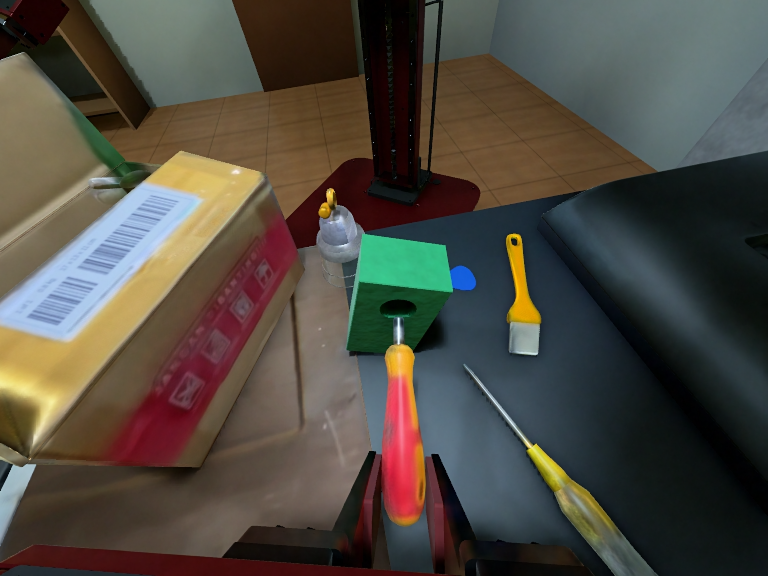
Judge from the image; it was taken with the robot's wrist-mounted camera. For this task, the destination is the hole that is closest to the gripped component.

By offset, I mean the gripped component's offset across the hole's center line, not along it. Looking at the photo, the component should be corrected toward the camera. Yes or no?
No

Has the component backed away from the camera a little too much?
No

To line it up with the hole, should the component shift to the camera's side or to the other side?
the other side

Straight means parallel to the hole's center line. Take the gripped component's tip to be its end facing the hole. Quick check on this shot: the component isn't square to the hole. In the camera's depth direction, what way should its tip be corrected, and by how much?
Away from the camera, 13°
